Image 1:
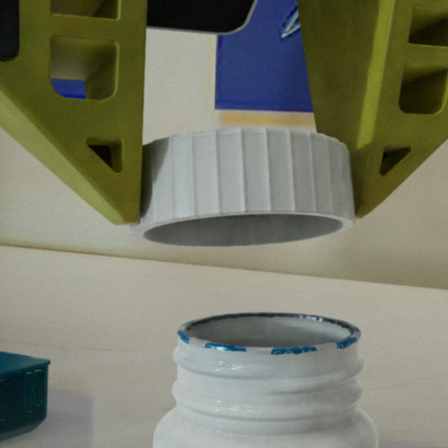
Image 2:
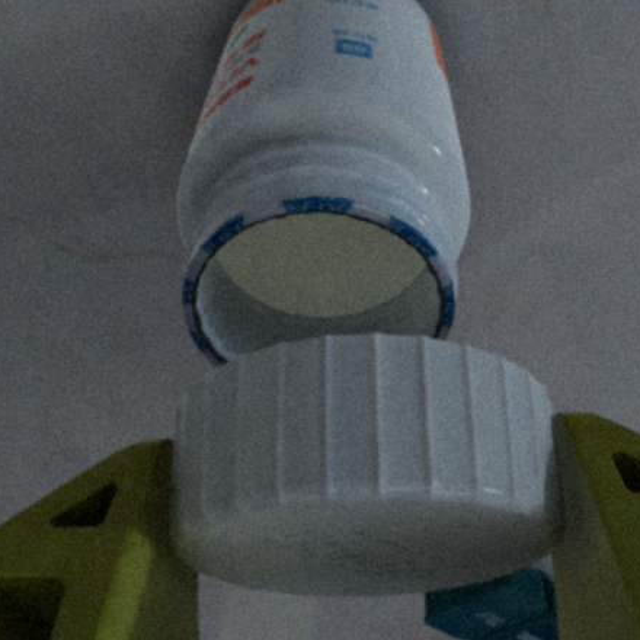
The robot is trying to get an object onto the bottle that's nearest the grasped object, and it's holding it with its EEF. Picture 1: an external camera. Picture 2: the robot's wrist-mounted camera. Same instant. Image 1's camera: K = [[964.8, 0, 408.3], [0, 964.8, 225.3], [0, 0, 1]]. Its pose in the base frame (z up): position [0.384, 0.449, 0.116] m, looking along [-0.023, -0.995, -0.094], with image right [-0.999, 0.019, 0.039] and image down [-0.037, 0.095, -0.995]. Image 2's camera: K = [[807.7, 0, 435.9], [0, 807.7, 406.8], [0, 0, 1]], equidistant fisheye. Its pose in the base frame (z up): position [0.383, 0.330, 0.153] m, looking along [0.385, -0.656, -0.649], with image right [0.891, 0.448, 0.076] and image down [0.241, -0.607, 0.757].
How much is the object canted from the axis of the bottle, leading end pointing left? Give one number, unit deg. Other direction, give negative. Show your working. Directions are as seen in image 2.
Leading end at (364, 426)
10 mm back along its center line: (366, 511)
If it were straight, that would be at (366, 500)
The difference has a component of 1.5 px right
At about 9.44 px/mm, that's 1.5 / 9.44 = 0.2 mm
Its tail end leans asin(0.2 / 10) = 1° that way, so its leading end points left
Final answer: +1

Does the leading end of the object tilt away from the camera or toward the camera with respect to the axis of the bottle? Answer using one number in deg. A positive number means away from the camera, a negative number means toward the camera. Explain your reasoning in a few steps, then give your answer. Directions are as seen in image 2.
Leading end at (364, 426)
10 mm back along its center line: (366, 511)
If it were straight, that would be at (366, 500)
The difference has a component of 14.1 px away from the camera
At about 5.25 px/mm, that's 14.1 / 5.25 = 2.7 mm
Its tail end leans asin(2.7 / 10) = 16° that way, so its leading end points toward the camera
Final answer: -16
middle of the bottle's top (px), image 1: (270, 328)
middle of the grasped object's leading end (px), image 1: (245, 231)
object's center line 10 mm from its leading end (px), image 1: (242, 180)
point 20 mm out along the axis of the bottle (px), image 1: (273, 226)
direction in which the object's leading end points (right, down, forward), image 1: [0.08, 0.99, -0.15]
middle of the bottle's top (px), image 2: (317, 315)
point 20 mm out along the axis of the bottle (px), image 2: (313, 436)
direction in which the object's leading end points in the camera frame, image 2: [-0.06, -0.90, 0.42]
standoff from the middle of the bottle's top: 19.1 mm
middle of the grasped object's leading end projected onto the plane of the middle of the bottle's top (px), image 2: (361, 310)
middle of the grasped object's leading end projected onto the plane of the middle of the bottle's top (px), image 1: (242, 330)

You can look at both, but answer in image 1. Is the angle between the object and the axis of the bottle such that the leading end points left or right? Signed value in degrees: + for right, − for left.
+5

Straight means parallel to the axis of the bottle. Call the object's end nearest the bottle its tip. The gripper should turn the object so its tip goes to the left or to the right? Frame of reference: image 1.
So the tip goes to the left.

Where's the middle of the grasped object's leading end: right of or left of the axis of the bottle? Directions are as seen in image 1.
left

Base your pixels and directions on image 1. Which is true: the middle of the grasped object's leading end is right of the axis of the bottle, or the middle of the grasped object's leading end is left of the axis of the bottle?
left
